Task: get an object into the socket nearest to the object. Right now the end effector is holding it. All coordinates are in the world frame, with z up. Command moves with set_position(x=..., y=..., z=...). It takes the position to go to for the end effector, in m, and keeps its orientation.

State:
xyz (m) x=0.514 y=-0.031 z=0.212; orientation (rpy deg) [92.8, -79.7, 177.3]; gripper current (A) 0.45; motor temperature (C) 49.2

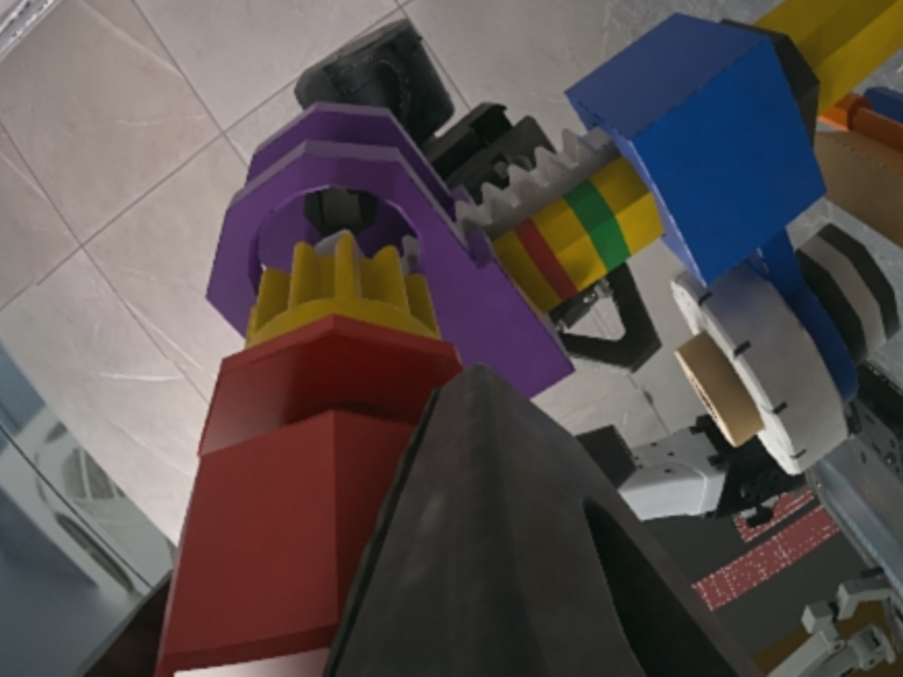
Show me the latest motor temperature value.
49.2 C
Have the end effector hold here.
set_position(x=0.514, y=-0.031, z=0.212)
